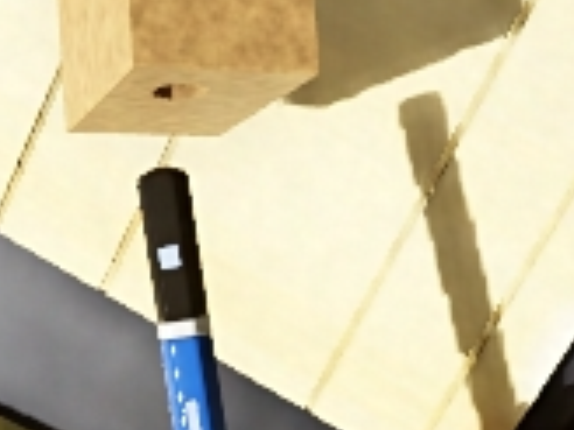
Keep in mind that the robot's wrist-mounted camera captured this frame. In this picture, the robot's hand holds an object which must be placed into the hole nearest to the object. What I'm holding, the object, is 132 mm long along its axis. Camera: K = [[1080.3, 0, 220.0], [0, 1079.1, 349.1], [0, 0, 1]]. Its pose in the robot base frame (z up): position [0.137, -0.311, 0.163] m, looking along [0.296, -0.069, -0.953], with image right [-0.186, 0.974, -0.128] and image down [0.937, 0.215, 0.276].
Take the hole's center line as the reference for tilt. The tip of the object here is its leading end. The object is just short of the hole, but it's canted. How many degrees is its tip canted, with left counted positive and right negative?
+5°
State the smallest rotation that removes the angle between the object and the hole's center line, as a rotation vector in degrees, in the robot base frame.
[3, -6, -4]
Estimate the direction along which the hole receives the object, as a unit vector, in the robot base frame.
[-0.91, -0.28, -0.29]
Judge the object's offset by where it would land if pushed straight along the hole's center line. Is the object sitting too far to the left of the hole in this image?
Yes
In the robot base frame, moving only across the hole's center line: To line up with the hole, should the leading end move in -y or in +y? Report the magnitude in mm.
+y, 3.3 mm
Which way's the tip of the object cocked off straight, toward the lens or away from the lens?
Toward
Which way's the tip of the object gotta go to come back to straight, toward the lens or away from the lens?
Away
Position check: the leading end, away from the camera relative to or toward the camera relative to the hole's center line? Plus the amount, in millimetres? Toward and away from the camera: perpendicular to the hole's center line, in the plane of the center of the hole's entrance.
toward, 1.1 mm
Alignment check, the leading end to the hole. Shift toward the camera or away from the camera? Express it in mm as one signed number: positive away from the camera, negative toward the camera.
1.1
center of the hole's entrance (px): (180, 91)
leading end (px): (160, 167)
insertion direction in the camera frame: [-0.06, -1.00, 0.03]
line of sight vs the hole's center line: 75 degrees
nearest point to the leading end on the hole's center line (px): (184, 167)
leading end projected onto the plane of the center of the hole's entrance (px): (155, 91)
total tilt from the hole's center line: 7 degrees
